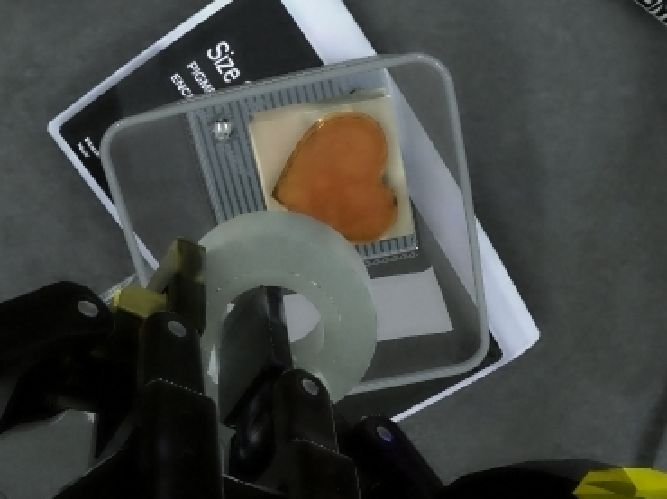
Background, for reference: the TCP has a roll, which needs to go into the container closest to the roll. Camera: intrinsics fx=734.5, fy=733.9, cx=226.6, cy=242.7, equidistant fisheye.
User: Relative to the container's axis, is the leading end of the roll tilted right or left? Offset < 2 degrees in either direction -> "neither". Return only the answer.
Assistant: neither

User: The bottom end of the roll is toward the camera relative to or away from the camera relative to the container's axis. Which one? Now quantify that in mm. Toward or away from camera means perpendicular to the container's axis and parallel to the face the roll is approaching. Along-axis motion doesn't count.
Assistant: away, 9.7 mm

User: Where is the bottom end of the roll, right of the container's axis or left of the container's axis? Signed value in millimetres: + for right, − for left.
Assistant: -7.5

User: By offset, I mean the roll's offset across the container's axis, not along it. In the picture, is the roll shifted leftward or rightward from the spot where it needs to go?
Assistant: It's shifted leftward.

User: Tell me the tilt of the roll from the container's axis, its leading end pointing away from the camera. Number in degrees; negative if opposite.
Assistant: 1

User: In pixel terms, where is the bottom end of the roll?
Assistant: (274, 301)

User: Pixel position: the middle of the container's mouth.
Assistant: (304, 254)

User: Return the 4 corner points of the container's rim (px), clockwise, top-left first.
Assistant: (98, 133), (440, 56), (485, 363), (190, 415)

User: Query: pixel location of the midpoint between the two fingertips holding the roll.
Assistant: (212, 289)

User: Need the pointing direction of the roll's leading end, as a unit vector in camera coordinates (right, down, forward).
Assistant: [0.10, -0.37, 0.92]

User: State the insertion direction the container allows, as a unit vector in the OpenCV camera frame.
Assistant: [0.10, -0.38, 0.92]

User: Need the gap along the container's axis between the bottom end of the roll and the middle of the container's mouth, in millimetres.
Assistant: 11.6 mm

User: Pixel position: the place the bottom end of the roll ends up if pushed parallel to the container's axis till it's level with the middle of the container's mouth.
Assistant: (276, 284)
